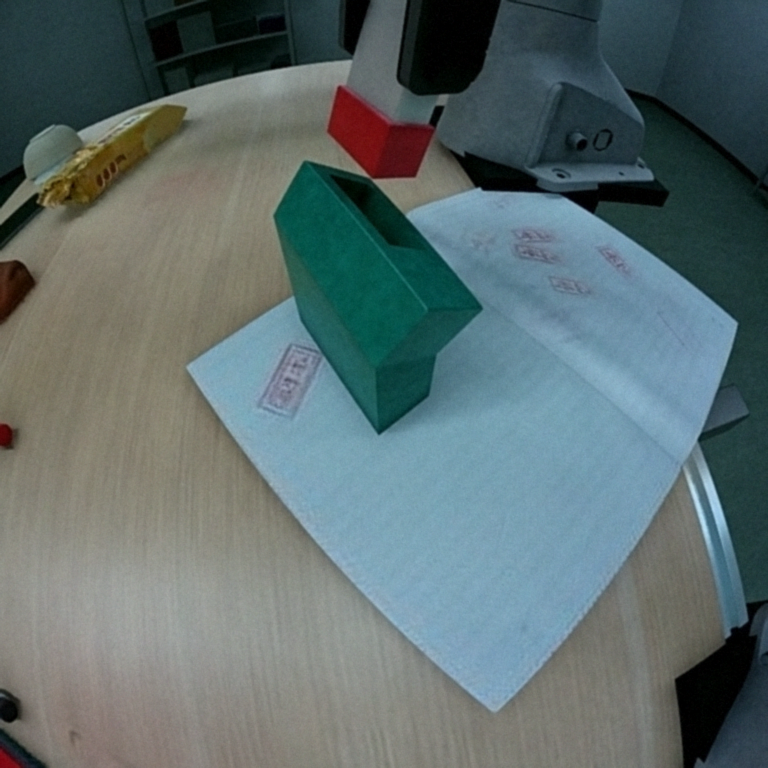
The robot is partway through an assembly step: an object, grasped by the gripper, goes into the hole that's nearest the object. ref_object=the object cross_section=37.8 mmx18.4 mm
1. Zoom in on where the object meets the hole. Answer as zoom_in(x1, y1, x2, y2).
zoom_in(210, 40, 480, 310)
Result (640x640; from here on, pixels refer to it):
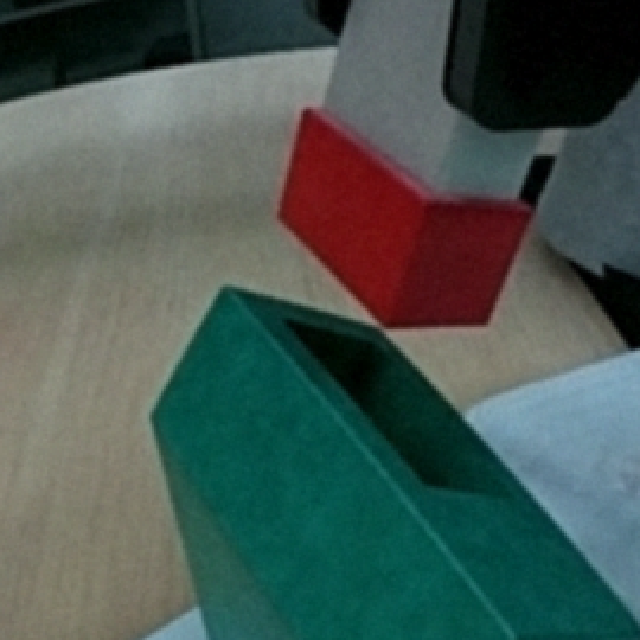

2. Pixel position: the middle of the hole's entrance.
(397, 404)

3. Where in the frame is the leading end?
(376, 268)

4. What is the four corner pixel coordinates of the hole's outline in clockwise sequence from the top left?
(280, 317), (376, 343), (517, 500), (425, 485)

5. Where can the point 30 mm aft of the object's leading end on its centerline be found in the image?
(431, 94)

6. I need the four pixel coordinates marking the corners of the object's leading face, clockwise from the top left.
(274, 218), (371, 218), (489, 328), (383, 332)

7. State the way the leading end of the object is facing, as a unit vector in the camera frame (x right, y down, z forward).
[-0.27, 0.50, 0.82]

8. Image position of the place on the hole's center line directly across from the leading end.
(452, 331)

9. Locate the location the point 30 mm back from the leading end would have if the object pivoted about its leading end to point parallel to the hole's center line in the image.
(490, 115)

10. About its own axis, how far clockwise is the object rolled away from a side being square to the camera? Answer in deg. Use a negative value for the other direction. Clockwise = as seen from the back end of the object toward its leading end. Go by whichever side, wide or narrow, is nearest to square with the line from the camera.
-35

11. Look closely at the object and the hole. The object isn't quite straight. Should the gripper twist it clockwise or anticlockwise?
anticlockwise

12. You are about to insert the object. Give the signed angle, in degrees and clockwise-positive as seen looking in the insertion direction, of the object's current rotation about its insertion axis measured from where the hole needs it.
+5°

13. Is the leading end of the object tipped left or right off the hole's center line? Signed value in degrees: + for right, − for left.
+16

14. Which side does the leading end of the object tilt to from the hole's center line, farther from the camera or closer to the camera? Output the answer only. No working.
farther

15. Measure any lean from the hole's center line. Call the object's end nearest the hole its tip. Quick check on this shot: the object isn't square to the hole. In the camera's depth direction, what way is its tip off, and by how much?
Away from the camera, 14°

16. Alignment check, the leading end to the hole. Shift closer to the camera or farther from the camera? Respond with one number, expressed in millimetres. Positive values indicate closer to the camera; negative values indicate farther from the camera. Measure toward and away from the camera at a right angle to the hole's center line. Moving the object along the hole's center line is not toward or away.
+7.8

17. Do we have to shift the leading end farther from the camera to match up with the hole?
no
